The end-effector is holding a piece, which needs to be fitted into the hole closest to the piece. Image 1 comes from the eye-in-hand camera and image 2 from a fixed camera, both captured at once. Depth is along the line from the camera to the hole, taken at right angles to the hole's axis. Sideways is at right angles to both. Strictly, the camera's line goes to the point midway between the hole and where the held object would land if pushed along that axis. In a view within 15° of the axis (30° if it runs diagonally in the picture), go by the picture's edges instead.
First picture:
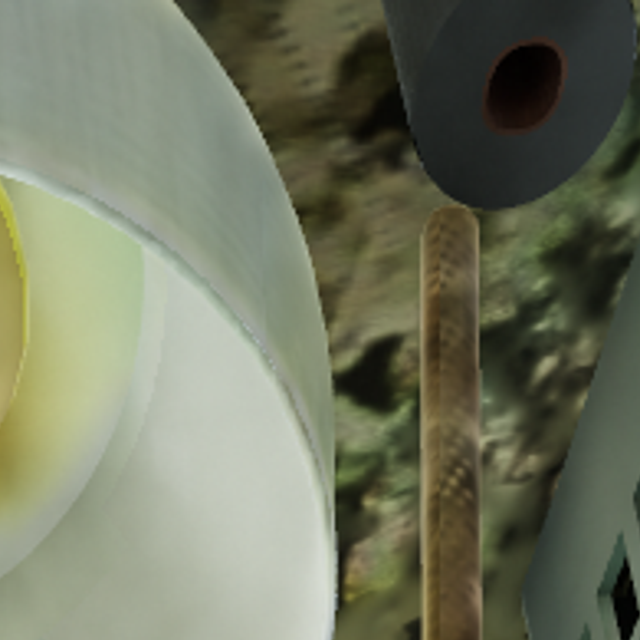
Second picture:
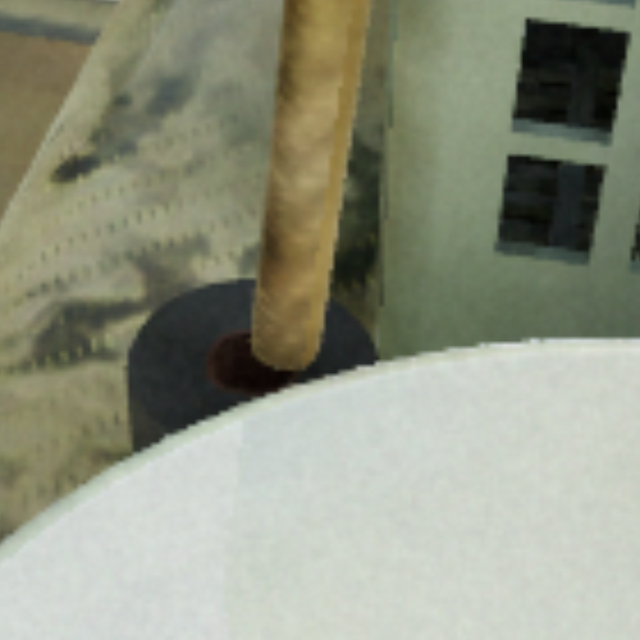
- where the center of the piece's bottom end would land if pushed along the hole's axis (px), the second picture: (283, 439)
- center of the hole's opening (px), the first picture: (523, 87)
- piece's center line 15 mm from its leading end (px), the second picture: (300, 215)
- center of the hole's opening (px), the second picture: (253, 362)
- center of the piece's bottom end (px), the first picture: (449, 227)
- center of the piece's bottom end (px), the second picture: (284, 346)
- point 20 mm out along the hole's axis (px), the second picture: (252, 164)
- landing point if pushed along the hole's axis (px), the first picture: (429, 137)
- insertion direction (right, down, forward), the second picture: [-0.04, 0.62, 0.78]
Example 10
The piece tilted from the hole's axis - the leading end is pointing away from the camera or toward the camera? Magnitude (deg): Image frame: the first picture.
0 deg
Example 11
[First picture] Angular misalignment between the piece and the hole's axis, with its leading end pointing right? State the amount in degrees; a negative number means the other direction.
+11
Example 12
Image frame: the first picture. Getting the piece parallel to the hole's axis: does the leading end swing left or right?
left
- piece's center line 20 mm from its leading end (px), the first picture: (450, 431)
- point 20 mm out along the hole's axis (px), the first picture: (567, 272)
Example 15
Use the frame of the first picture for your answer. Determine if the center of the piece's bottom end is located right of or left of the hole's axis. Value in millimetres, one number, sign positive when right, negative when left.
-9.0
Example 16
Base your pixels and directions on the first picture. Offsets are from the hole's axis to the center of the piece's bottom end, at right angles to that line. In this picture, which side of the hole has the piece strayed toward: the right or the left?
It has strayed toward the left.
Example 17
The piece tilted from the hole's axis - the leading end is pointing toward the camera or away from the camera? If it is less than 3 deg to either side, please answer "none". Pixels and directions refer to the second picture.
away
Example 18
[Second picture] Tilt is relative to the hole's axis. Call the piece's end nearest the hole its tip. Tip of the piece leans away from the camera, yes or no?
Yes
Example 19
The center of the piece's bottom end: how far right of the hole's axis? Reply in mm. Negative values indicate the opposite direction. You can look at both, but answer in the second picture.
+2.5
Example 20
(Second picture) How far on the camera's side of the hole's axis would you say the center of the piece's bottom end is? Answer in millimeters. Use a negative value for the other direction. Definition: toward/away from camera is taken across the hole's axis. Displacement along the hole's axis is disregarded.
+8.7
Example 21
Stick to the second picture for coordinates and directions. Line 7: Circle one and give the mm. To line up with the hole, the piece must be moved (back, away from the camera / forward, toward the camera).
Back, away from the camera, 8.7 mm
